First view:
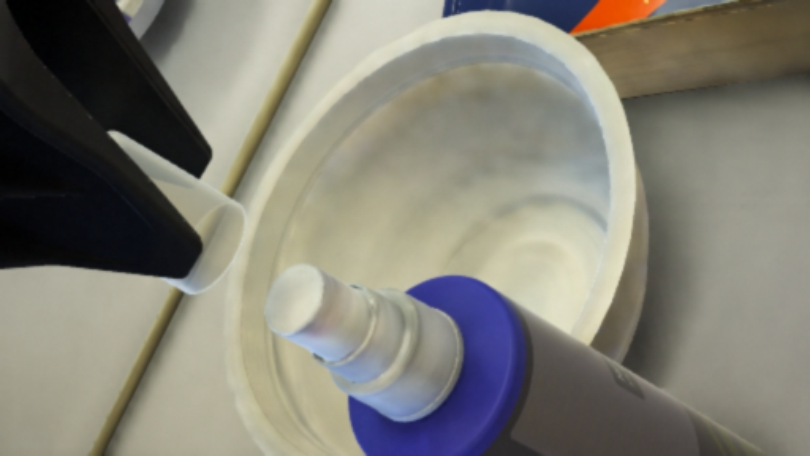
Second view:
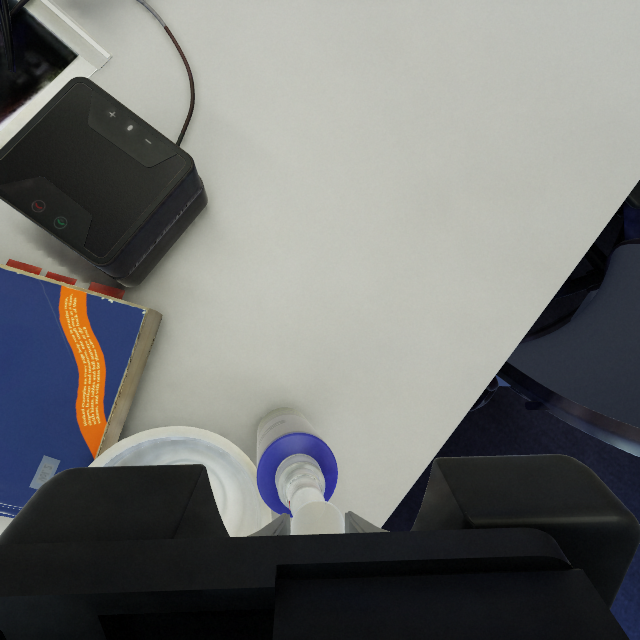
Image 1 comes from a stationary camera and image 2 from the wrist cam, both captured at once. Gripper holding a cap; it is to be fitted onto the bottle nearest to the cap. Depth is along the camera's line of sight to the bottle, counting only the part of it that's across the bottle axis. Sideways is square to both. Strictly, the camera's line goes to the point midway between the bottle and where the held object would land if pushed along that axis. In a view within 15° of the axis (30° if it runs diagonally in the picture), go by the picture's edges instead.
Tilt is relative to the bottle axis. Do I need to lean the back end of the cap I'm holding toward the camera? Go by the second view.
Yes.
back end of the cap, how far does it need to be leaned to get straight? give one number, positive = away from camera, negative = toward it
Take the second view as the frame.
-4°
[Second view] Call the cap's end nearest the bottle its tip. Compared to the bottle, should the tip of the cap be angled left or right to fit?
Left.
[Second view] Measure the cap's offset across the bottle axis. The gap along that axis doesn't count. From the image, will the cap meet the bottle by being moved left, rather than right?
Yes
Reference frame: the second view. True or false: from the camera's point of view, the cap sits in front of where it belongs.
True
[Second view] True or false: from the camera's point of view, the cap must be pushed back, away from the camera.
True
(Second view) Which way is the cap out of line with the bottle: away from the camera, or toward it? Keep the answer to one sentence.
It is out of line toward the camera.
